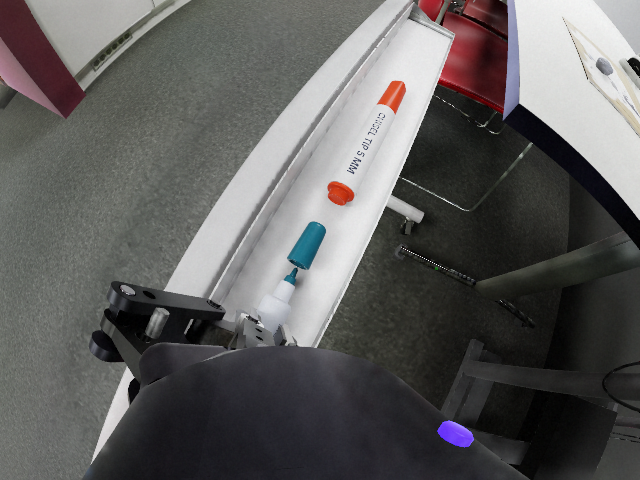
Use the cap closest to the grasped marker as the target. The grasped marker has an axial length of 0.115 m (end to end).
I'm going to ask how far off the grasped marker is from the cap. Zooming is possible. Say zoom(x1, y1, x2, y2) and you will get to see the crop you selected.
zoom(240, 210, 340, 310)
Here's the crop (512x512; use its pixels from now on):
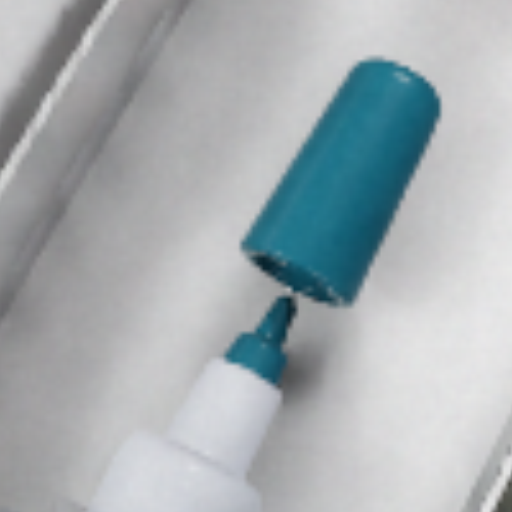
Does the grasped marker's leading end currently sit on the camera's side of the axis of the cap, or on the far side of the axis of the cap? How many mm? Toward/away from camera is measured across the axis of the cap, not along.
Unclear from this view: somewhere between 2.0 mm to the camera's side and 14.0 mm to the far side. I'd look again from closer, or from another side.
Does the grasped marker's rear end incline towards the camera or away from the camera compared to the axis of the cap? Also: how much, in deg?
2° towards
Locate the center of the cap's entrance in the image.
(293, 279)
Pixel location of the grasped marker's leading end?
(293, 291)
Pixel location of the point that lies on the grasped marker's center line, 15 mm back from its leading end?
(236, 397)
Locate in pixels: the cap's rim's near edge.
(297, 272)
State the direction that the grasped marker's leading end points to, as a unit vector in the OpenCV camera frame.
[0.45, -0.84, 0.32]
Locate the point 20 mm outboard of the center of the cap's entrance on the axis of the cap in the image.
(216, 421)
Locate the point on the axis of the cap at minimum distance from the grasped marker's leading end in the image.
(289, 288)
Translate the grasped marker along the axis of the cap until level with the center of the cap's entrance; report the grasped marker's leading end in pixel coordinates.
(298, 282)
